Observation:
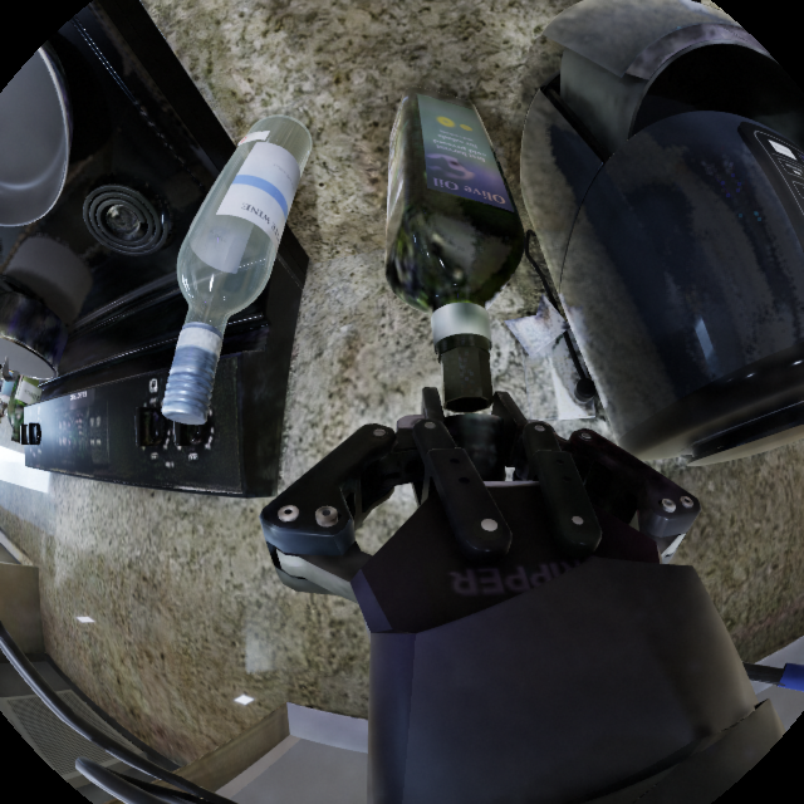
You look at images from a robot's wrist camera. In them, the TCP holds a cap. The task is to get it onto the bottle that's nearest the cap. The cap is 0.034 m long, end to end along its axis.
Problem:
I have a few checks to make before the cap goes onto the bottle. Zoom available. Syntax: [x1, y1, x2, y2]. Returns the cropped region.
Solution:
[410, 320, 550, 460]
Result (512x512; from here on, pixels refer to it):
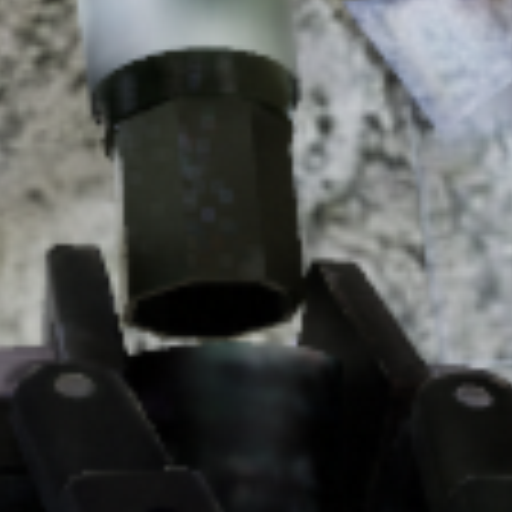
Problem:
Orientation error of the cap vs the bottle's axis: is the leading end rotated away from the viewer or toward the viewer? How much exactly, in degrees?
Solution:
3° toward
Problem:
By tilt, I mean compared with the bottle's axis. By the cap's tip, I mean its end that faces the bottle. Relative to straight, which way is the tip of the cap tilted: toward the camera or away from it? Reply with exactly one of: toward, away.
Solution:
toward
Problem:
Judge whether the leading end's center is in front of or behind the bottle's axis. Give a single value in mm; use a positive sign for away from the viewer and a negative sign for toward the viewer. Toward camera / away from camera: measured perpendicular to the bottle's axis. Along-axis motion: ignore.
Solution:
-7.6
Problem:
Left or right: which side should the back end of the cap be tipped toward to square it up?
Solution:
Right
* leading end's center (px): (221, 374)
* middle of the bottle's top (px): (212, 311)
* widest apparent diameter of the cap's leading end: 244 px
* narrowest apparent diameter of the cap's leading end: 60 px
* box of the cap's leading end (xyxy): [99, 341, 342, 402]
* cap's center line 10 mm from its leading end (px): (223, 453)
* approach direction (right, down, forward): [0.00, -0.94, 0.35]
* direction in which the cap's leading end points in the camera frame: [0.02, -0.95, 0.30]
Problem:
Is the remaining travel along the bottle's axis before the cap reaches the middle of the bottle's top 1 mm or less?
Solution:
no
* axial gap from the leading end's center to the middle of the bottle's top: 11.1 mm
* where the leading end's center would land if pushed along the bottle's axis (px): (215, 291)
